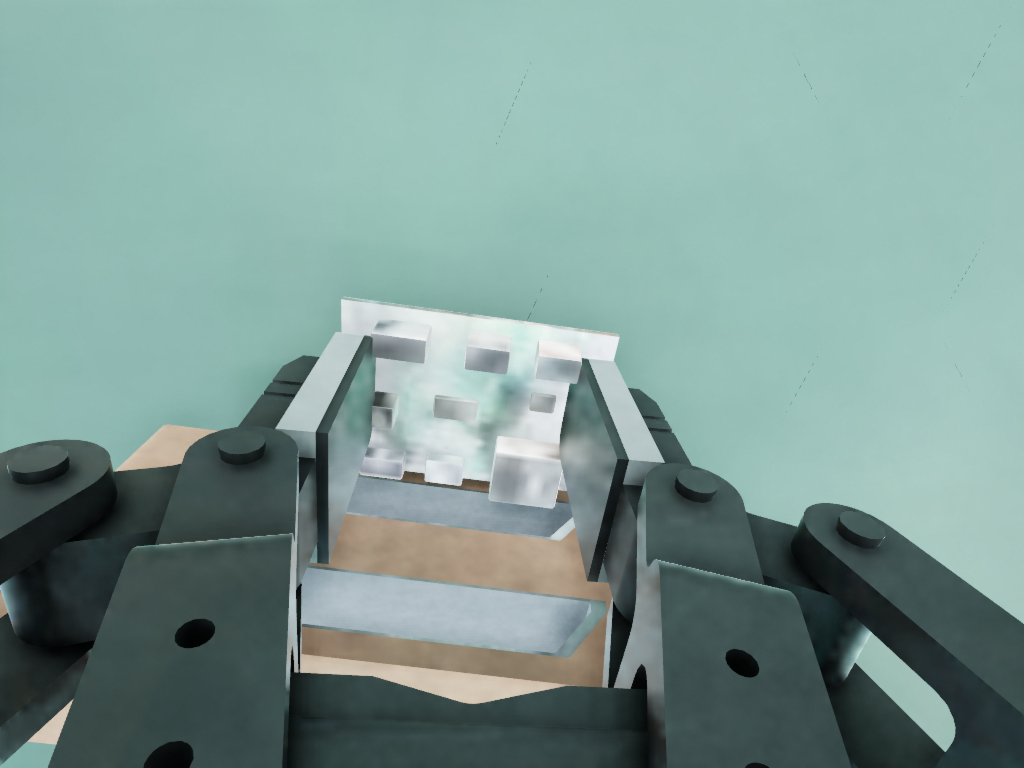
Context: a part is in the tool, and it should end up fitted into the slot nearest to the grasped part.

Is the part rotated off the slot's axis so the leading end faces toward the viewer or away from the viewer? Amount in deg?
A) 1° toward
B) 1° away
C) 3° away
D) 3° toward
C

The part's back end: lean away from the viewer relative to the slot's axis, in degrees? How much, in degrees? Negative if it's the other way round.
-3

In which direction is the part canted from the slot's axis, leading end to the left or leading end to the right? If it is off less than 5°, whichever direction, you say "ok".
ok

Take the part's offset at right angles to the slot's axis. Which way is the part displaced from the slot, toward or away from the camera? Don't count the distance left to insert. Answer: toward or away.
away

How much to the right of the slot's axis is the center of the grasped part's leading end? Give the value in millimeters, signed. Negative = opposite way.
2.2

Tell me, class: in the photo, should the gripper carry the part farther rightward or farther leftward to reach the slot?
It should carry it farther leftward.
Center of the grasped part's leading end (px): [461, 486]
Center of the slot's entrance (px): [448, 505]
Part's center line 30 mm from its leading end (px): [475, 364]
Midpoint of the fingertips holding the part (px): [471, 406]
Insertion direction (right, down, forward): [-0.14, 0.88, 0.45]
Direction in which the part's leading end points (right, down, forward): [-0.13, 0.86, 0.50]
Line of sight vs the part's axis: 50°
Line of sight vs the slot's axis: 51°
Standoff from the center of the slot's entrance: 2.6 mm
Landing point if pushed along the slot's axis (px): [460, 496]
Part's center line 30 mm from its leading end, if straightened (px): [477, 360]
